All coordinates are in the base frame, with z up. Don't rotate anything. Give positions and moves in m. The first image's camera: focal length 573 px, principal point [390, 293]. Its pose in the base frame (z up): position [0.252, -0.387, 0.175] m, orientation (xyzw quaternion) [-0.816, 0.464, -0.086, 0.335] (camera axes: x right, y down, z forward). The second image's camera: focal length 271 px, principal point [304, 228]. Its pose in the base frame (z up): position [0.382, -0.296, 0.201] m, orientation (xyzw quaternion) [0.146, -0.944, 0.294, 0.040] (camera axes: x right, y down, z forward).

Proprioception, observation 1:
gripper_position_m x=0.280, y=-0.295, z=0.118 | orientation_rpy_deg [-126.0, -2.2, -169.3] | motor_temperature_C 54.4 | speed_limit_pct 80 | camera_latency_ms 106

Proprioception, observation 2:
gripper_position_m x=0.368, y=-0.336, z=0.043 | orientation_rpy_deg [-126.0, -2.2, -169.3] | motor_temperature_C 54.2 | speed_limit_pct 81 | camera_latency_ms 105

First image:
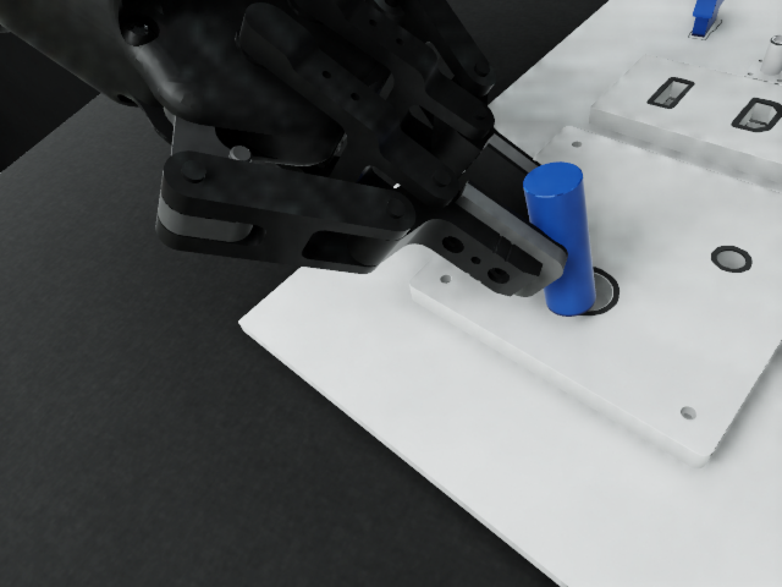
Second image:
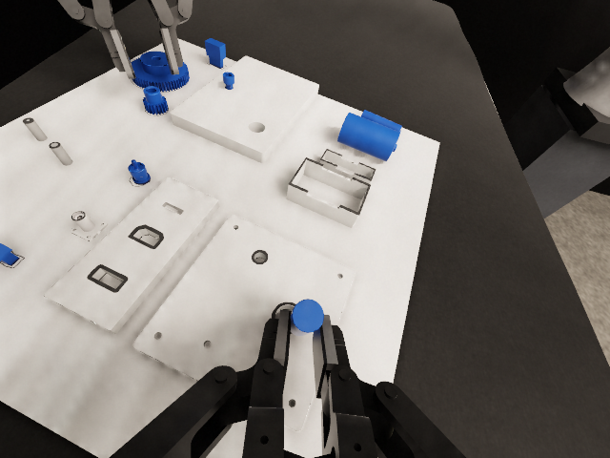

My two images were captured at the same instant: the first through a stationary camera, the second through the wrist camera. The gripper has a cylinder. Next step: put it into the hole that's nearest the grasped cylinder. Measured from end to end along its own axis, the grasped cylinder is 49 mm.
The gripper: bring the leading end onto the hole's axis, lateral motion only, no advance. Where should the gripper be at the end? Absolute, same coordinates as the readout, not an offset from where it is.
x=0.376, y=-0.338, z=0.043
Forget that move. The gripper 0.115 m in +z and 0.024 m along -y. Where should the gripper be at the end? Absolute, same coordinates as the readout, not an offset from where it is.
x=0.368, y=-0.360, z=0.158
